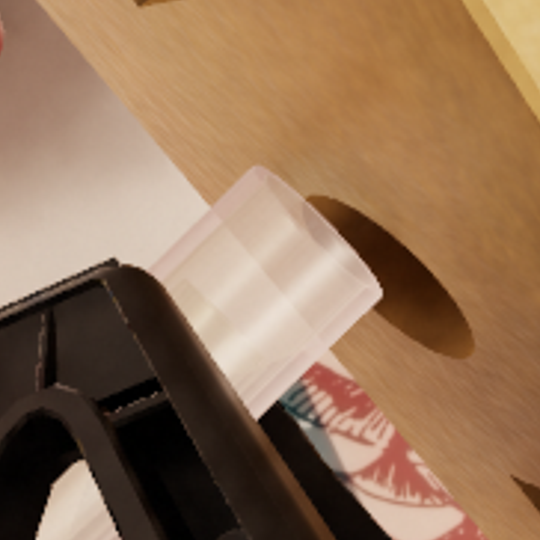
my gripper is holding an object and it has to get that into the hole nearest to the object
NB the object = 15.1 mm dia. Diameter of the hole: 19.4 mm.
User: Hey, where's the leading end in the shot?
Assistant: (318, 230)
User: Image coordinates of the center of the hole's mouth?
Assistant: (385, 279)
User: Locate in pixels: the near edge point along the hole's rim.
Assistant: (414, 254)
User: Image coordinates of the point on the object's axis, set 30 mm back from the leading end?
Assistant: (54, 490)
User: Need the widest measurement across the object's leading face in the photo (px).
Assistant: 183 px
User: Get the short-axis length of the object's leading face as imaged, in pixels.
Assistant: 24 px
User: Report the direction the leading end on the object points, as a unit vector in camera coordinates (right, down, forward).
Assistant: [0.70, -0.70, 0.10]
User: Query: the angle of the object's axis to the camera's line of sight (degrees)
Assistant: 82°
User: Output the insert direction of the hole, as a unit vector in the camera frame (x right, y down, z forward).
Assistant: [0.67, -0.70, 0.25]
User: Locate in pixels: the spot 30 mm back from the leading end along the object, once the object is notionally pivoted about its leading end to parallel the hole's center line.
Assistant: (55, 499)
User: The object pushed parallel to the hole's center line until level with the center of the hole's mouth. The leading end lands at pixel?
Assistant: (332, 216)
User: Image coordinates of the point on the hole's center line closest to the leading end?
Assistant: (372, 292)
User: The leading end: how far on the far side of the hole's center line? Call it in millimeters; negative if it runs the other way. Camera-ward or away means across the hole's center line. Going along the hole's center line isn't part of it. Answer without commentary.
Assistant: -2.1
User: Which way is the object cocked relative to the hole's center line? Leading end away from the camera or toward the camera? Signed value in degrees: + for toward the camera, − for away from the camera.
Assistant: 9
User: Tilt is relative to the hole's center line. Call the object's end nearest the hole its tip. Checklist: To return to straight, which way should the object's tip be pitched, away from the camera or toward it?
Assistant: The tip should be pitched 9° away from the camera.
